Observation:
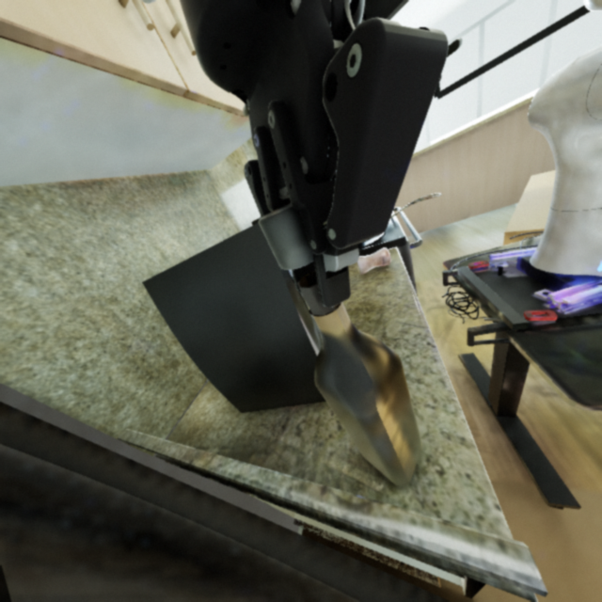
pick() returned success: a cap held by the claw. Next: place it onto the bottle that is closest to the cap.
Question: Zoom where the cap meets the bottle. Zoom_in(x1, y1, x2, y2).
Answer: zoom_in(230, 180, 370, 320)
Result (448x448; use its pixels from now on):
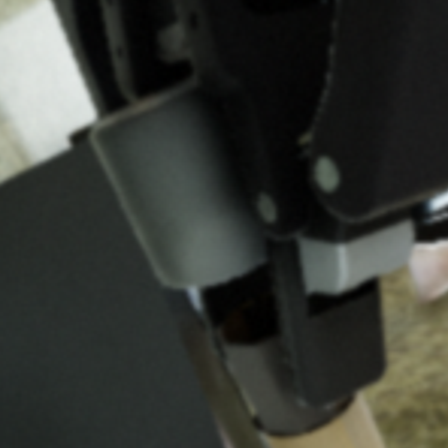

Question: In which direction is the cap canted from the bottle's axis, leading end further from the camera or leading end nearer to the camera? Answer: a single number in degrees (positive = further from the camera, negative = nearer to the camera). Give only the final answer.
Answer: 3

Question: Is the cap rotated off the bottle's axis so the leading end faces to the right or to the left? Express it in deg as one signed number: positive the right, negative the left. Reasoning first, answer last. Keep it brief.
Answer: Leading end at [227, 253]
30 mm back along its center line: [169, 111]
If it were straight, that would be at [162, 114]
The difference has a component of 7.6 px to the right
At about 5.35 px/mm, that's 7.6 / 5.35 = 1.4 mm
Its back end leans asin(1.4 / 30) = 3° that way, so its leading end points to the left
Answer: -3

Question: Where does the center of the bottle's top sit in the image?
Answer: [264, 316]

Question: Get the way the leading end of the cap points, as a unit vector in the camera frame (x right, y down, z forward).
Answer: [0.37, 0.78, 0.51]

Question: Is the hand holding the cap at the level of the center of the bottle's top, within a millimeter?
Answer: no

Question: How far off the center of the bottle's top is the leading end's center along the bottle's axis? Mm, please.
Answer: 17.0 mm

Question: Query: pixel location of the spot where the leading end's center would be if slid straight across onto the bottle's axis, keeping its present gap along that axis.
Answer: [233, 249]

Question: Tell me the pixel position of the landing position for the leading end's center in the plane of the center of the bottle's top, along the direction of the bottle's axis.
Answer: [259, 320]
